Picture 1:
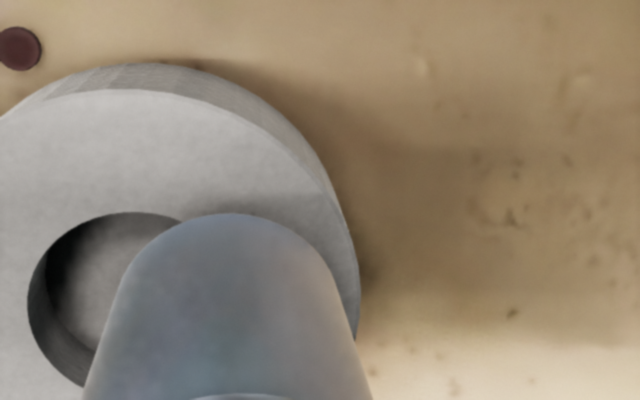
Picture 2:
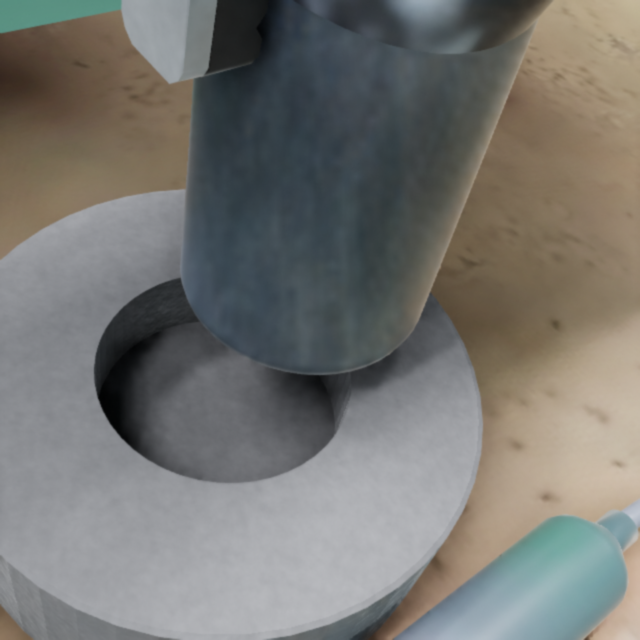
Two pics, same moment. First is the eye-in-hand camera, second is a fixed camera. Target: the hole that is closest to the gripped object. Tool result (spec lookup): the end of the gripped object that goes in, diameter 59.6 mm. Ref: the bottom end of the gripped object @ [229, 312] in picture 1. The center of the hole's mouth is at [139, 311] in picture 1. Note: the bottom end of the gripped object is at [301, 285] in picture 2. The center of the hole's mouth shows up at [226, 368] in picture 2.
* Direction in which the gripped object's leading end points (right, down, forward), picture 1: [-0.12, -0.31, 0.94]
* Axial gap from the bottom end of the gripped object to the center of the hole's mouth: 10.2 mm

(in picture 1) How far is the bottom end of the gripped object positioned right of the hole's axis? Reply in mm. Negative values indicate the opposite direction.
24.3

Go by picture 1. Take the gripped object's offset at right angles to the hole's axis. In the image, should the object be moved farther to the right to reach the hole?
No
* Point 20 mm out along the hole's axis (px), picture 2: [235, 314]

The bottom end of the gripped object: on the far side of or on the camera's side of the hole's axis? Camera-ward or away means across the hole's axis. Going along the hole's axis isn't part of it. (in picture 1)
Camera's side

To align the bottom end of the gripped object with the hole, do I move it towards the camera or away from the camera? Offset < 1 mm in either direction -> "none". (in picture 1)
Away
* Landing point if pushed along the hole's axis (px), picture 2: [294, 311]
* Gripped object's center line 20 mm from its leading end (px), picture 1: [228, 350]
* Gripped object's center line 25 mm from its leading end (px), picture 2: [319, 207]
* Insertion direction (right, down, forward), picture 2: [-0.19, 0.63, 0.75]
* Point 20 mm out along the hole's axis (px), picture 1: [128, 350]

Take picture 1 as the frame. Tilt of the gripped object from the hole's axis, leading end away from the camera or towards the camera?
Away

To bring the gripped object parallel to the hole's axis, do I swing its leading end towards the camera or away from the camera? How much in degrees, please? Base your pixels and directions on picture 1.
2.2° towards
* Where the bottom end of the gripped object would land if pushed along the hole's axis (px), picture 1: [229, 294]

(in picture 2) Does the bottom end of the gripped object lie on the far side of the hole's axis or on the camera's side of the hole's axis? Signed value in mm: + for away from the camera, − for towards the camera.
22.1
